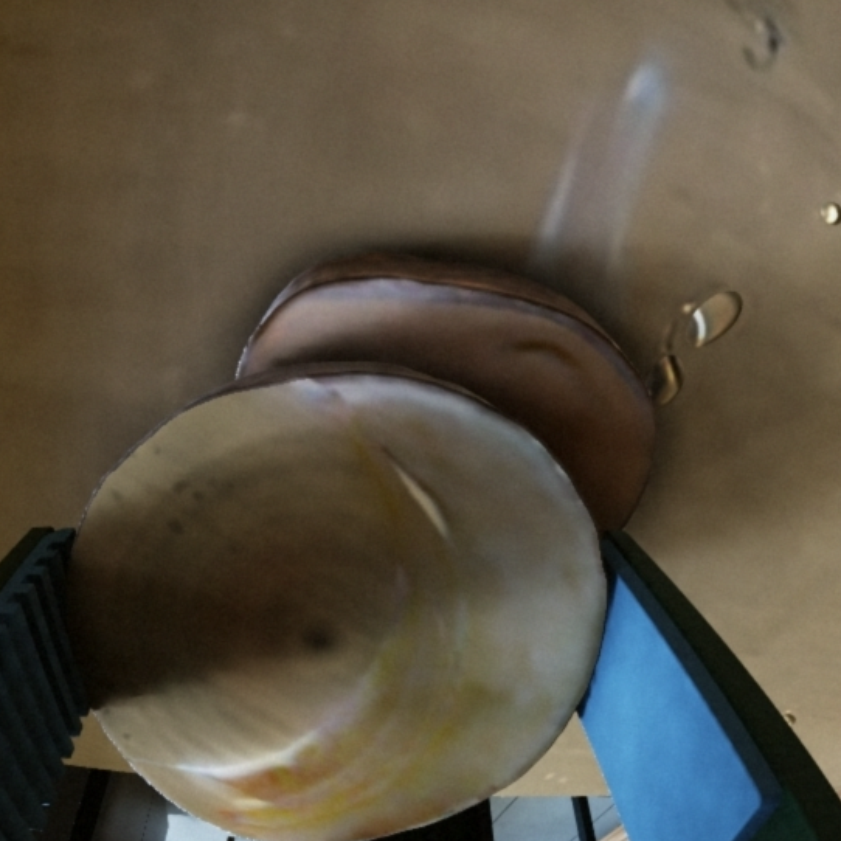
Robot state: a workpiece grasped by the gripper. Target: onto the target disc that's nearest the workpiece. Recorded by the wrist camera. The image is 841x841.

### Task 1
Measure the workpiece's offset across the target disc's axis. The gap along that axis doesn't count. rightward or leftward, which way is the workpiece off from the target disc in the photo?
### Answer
leftward

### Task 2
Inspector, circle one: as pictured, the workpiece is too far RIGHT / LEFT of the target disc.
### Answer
Left

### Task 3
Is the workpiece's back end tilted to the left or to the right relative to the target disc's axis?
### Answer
right

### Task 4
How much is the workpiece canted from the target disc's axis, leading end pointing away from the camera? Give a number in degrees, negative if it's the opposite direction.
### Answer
18.1

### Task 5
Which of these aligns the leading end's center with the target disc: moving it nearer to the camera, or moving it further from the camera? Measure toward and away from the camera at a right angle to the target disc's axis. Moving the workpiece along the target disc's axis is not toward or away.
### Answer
nearer

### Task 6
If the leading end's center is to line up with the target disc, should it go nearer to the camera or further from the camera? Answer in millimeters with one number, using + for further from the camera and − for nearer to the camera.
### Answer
-16
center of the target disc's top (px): (453, 455)
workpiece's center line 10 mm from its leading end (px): (333, 626)
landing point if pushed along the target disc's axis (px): (340, 540)
